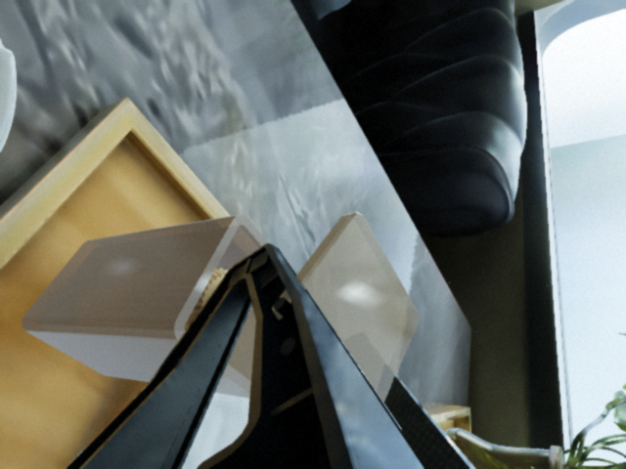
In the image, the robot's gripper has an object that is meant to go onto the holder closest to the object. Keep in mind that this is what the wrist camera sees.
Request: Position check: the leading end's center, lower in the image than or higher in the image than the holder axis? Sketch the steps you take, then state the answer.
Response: Leading end at (351, 317), holder at (252, 307)
Gap along the axis ≈ 28.9 mm
Pushed straight on, it lands at (260, 316)
Its miss has a component of 9.6 px toward the bottom of the picture
Scale that way ≈ 3.63 px/mm
Offset = 9.6 / 3.63 = 2.6 mm
Answer: Lower
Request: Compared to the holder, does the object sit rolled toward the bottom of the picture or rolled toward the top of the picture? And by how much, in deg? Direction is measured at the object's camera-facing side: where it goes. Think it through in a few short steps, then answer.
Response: Across its leading end, its midline runs from (313, 384) to (380, 265)
Matched to the holder, that would run from (323, 395) to (373, 255)
So it's rolled about 13° toward the top of the picture
Answer: Up, 13°
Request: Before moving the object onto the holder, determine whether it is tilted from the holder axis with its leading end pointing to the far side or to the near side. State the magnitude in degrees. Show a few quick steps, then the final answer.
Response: If it were straight, the object would be seen about 62° from end-on
It's seen about 52° from end-on
Its tail end leans 62 - 52 = 10° to the near side, so its leading end points to the far side
Answer: Far side, 10°
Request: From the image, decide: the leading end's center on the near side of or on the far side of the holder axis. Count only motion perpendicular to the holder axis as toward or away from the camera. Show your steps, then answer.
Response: Leading end at (351, 317), holder at (252, 307)
Gap along the axis ≈ 28.9 mm
Pushed straight on, it lands at (260, 316)
Its miss has a component of 8.4 px to the far side
Scale that way ≈ 2.37 px/mm
Offset = 8.4 / 2.37 = 3.5 mm
Answer: Far side
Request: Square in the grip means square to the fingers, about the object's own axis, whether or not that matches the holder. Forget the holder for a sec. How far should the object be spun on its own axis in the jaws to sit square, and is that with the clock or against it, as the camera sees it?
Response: 12 degrees against the clock
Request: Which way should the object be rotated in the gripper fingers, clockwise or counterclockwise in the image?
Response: Counterclockwise
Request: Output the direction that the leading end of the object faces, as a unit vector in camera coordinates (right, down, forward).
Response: [-0.73, 0.13, 0.67]
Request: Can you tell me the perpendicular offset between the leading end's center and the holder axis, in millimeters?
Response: 4.4 mm
